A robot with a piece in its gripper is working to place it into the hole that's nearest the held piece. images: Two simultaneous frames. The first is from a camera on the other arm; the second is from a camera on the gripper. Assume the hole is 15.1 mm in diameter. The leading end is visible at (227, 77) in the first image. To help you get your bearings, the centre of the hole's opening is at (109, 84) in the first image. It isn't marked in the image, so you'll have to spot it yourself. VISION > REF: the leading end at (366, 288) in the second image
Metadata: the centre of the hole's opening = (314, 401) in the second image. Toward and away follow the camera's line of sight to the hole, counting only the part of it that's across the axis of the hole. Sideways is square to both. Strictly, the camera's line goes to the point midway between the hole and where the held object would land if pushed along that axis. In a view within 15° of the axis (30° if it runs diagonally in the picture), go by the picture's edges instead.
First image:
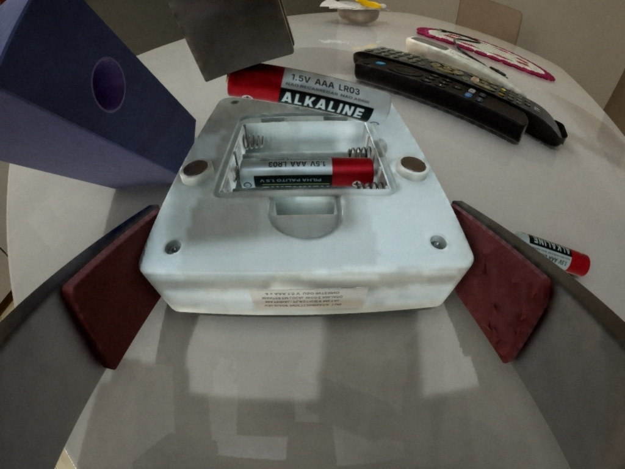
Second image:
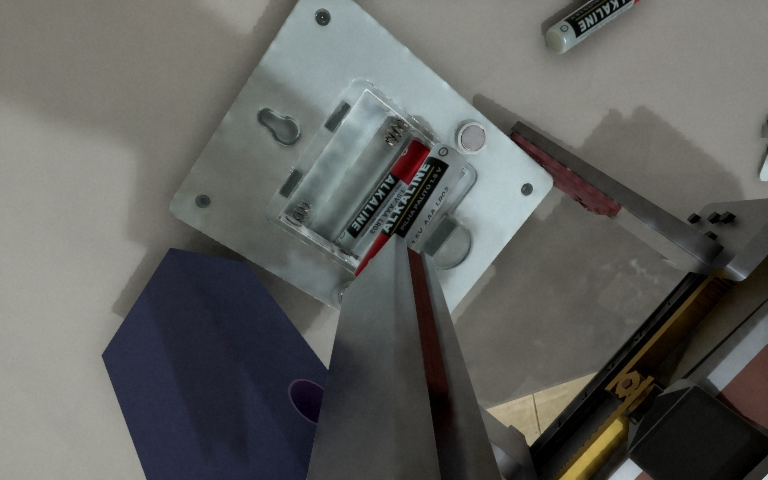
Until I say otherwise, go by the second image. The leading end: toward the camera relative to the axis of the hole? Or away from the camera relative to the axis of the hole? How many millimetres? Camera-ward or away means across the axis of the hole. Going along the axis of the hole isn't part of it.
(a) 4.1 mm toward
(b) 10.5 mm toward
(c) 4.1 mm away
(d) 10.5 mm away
c

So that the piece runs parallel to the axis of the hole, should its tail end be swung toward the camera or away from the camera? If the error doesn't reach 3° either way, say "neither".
toward

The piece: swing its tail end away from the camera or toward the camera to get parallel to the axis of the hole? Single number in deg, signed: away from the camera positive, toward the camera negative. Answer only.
-13

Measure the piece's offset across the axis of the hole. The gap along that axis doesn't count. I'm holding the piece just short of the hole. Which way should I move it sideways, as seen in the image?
Right.

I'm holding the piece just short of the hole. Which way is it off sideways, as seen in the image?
Left.
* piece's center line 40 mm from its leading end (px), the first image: (370, 105)
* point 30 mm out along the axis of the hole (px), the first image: (207, 61)
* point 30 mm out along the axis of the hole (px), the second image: (379, 317)
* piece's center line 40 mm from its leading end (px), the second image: (442, 165)
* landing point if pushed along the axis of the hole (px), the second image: (298, 378)
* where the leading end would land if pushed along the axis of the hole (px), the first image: (124, 97)

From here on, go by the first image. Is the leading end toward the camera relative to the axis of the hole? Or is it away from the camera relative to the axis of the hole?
away

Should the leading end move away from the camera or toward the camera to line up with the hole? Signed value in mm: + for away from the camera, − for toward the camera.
-6.7
